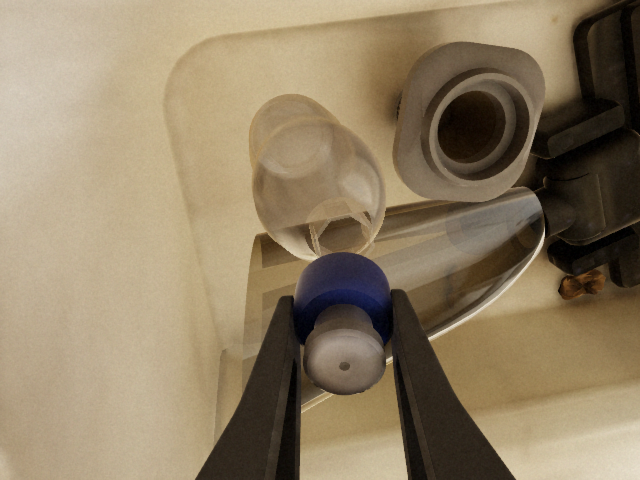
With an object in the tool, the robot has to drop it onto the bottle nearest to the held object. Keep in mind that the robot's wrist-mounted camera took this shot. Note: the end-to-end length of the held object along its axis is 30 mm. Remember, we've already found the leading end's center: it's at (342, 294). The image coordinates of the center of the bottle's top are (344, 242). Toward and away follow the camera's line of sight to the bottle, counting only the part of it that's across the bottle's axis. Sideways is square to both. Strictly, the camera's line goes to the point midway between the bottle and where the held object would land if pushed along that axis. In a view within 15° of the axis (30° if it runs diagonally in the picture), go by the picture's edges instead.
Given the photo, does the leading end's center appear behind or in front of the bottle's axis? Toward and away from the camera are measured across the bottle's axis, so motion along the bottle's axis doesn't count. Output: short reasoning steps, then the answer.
Leading end at (342, 294), bottle at (344, 242)
Gap along the axis ≈ 26.1 mm
Pushed straight on, it lands at (327, 255)
Its miss has a component of 4.1 px away from the viewer
Scale that way ≈ 2.7 px/mm
Offset = 4.1 / 2.7 = 1.5 mm
Answer: behind

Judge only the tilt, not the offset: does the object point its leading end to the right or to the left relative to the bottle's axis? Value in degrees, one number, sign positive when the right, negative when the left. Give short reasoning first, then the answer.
Leading end at (342, 294)
30 mm back along its center line: (344, 366)
If it were straight, that would be at (369, 363)
The difference has a component of 23.9 px to the left
At about 4.58 px/mm, that's 23.9 / 4.58 = 5.2 mm
Its tail end leans asin(5.2 / 30) = 10° that way, so its leading end points to the right
Answer: 10

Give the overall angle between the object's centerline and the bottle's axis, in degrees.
10
